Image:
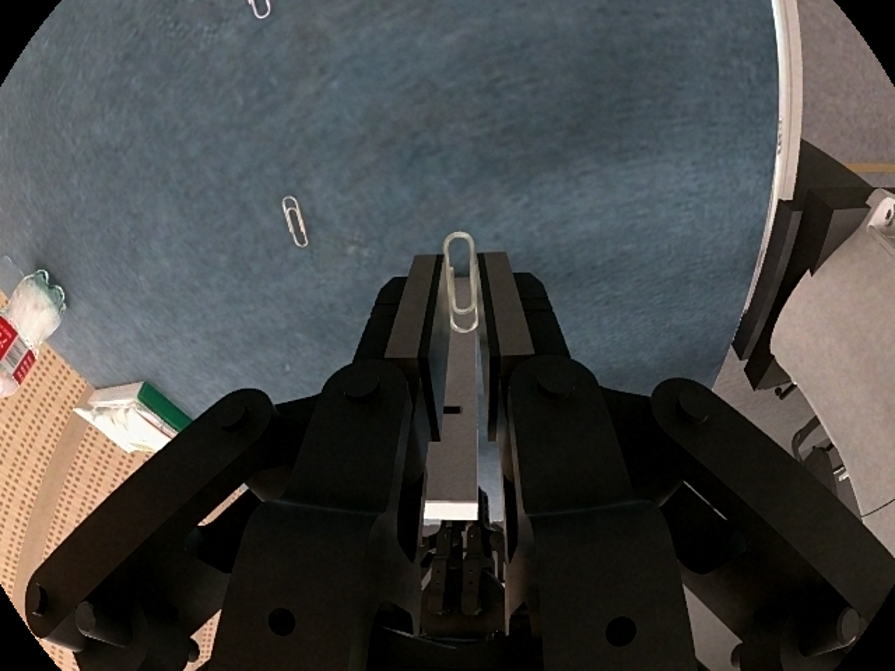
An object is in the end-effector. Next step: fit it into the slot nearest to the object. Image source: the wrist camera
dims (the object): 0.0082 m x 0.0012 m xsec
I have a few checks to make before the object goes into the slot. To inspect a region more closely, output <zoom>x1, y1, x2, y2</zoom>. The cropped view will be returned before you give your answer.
<zoom>320, 210, 600, 490</zoom>
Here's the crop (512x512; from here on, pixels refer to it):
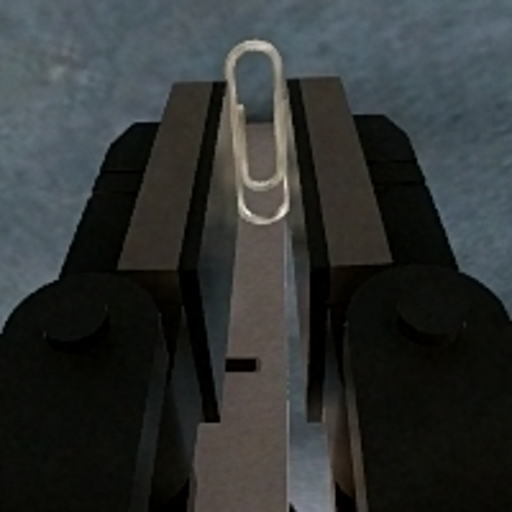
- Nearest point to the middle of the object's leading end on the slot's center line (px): [213, 226]
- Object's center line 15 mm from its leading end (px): [261, 134]
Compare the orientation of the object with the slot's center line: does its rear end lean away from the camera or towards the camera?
Away
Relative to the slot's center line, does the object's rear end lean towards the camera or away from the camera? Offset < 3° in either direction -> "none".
Away
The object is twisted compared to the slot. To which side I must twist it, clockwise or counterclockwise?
Clockwise
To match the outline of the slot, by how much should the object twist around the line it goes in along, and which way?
Clockwise, 11°.
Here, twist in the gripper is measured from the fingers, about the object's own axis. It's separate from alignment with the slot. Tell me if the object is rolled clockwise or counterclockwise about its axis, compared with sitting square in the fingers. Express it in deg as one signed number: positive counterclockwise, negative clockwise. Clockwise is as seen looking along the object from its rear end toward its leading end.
+10
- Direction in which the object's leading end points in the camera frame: [0.07, 0.78, 0.63]
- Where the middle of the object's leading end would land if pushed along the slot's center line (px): [270, 362]
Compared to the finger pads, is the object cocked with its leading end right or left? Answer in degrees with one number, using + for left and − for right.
0
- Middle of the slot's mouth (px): [231, 365]
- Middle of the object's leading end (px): [265, 222]
